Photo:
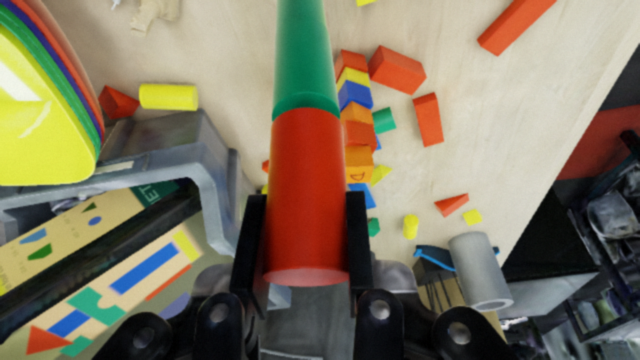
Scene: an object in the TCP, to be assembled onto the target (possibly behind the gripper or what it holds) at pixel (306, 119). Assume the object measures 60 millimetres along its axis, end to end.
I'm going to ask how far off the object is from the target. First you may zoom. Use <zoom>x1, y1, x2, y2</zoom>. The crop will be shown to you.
<zoom>140, 80, 420, 360</zoom>
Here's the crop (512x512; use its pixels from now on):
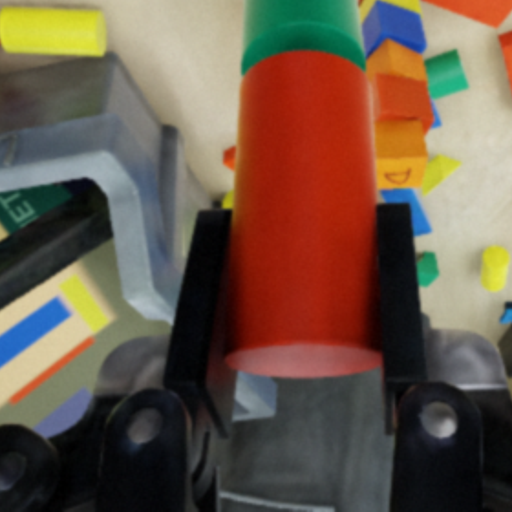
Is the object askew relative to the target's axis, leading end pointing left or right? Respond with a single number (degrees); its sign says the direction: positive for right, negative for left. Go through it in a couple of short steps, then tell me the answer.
Leading end at [305, 91]
50 mm back along its center line: [305, 310]
If it were straight, that would be at [316, 295]
The difference has a component of 12.3 px left
At about 5.51 px/mm, that's 12.3 / 5.51 = 2.2 mm
Its rear end leans asin(2.2 / 50) = 3° that way, so its leading end points right
Answer: 3
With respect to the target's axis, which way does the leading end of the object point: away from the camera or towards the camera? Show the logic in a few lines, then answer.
If it were straight, the object would be seen about 45° from end-on
It's seen about 54° from end-on
Its rear end leans 54 - 45 = 9° away from the camera, so its leading end points towards the camera
Answer: Towards
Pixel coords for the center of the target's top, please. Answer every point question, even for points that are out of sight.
[304, 72]
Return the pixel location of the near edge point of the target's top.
[301, 22]
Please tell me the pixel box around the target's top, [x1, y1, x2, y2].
[241, 22, 366, 115]
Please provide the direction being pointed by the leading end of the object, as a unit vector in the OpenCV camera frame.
[-0.02, -0.88, 0.47]
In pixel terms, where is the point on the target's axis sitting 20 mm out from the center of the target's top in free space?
[307, 137]
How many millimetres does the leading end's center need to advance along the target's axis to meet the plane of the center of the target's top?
8.0 mm
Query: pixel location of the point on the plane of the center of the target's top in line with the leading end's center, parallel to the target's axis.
[304, 67]
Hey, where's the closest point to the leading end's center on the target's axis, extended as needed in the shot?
[305, 97]
